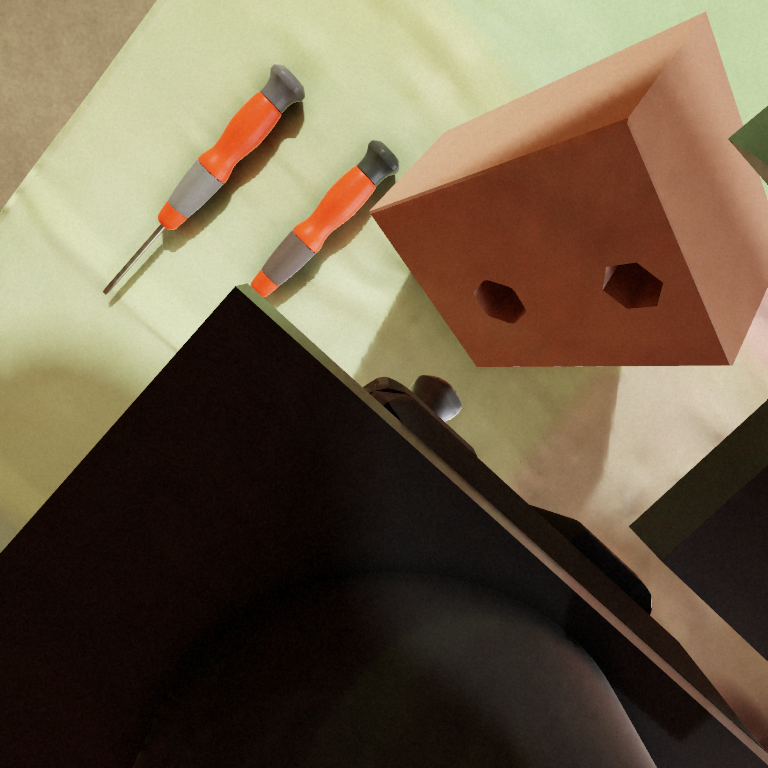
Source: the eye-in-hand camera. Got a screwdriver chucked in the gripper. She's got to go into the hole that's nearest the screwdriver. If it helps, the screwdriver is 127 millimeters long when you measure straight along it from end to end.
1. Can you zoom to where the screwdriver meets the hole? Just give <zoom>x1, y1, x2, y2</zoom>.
<zoom>330, 220, 520, 410</zoom>
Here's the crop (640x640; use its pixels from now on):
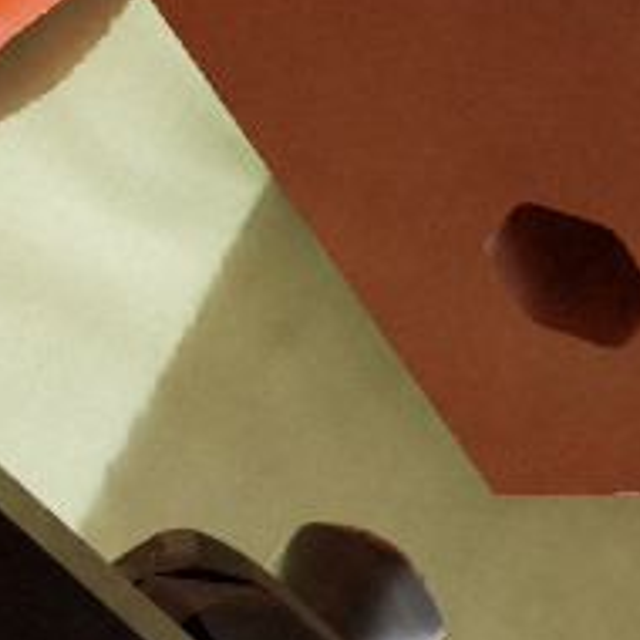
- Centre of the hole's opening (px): (570, 277)
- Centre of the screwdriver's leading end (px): (376, 568)
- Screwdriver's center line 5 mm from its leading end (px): (347, 609)
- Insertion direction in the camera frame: [0.56, -0.72, 0.41]
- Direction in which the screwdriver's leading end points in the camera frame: [0.55, -0.72, 0.42]
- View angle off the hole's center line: 53 degrees
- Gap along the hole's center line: 39.4 mm
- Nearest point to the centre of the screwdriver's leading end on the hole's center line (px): (361, 565)
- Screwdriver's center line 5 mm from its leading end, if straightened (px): (346, 608)

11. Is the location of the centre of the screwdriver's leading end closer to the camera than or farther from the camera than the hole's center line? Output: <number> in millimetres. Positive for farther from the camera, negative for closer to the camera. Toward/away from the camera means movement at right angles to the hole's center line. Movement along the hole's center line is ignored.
-1.3

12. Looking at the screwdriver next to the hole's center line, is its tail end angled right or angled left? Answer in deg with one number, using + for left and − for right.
0

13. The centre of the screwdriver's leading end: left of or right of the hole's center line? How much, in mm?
Right, 1.2 mm

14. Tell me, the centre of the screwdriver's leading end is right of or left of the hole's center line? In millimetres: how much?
Right, 1.2 mm

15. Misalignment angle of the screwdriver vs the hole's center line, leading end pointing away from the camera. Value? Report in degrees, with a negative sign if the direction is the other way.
0
